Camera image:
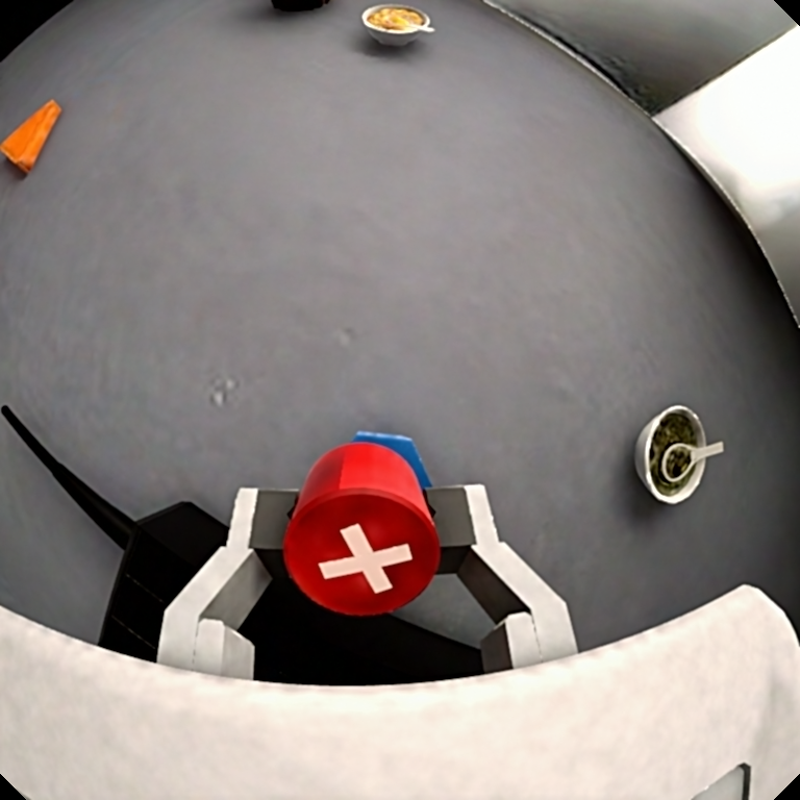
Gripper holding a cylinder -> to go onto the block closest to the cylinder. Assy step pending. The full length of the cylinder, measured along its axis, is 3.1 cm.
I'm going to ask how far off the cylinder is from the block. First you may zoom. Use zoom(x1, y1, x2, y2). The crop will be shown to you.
zoom(200, 350, 430, 580)
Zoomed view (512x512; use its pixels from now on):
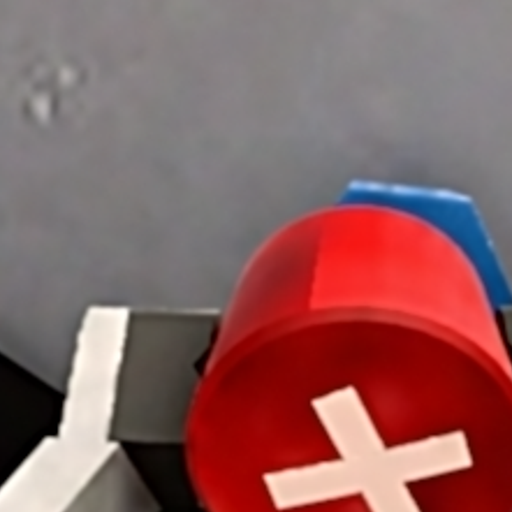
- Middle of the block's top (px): [399, 299]
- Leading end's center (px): [360, 327]
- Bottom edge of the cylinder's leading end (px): [362, 435]
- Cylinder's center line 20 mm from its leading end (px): [359, 409]
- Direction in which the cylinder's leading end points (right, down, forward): [-0.09, -0.16, 0.98]
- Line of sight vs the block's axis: 10°
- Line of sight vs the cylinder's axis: 24°
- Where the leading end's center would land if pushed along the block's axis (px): [360, 310]
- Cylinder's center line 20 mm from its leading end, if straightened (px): [358, 367]
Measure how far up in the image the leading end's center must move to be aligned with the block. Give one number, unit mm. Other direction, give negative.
1
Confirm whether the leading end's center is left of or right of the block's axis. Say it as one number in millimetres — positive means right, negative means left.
-5
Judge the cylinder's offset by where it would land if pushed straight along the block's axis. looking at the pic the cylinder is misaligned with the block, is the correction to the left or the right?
to the right
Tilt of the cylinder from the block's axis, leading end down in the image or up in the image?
Up
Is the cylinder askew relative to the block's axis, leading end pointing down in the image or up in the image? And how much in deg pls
Up, 13°
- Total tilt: 13°
